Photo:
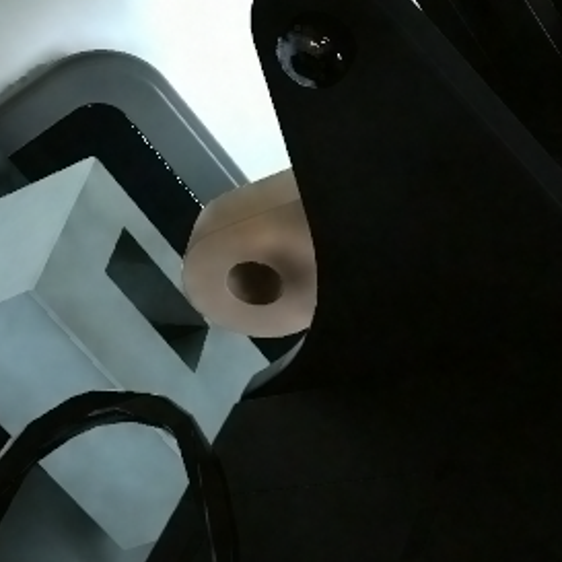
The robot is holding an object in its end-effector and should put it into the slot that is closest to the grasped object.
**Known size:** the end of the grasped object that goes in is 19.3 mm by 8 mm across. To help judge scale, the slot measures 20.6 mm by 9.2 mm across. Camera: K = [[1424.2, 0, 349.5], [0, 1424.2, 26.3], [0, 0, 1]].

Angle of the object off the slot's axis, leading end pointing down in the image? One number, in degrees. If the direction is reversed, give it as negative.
+1

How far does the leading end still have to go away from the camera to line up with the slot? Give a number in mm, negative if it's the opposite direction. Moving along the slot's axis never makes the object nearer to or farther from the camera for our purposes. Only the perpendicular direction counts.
+2

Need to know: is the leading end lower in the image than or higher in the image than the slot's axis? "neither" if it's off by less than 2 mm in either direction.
neither

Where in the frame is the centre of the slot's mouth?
[159, 300]

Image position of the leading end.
[201, 287]

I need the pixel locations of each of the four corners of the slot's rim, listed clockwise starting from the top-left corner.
[123, 225], [210, 326], [194, 374], [104, 271]

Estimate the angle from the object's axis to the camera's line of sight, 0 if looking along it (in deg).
58°

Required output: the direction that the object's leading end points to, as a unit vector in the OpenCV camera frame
[-0.83, 0.40, 0.39]

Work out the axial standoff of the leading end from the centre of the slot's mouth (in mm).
8 mm

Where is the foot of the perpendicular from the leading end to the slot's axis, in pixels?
[208, 280]

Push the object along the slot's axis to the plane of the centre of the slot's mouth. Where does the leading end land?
[152, 307]

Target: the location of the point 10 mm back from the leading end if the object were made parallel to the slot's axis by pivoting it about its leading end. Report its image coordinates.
[262, 263]
